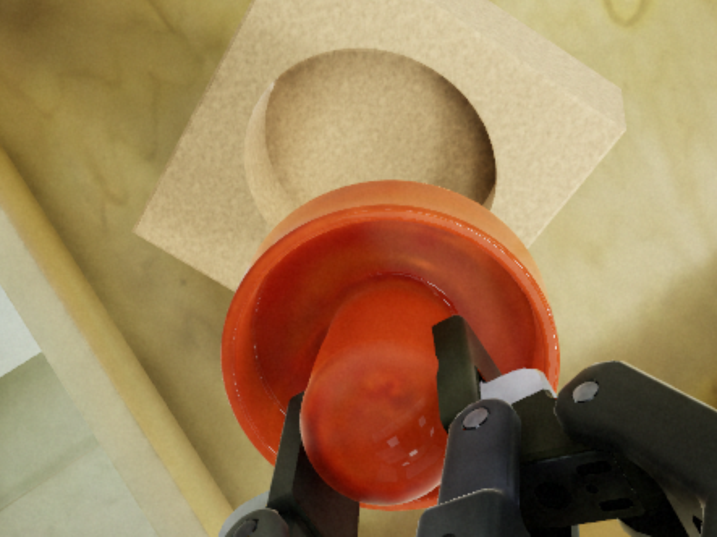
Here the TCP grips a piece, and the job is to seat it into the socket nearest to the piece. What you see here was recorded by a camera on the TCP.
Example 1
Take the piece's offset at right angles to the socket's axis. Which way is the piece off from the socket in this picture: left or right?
right
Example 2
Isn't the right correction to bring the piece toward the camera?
Yes
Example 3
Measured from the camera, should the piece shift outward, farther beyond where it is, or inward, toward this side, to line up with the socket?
Inward
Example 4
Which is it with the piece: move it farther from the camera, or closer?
Move it closer to the camera, 4.3 mm.
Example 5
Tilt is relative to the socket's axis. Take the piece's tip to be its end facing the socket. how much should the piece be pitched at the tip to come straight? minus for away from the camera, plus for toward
+12°
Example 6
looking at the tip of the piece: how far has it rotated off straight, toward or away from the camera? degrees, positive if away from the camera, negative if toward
+12°
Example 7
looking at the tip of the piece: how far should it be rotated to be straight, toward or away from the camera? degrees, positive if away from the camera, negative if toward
-12°
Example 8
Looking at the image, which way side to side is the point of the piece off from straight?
Left
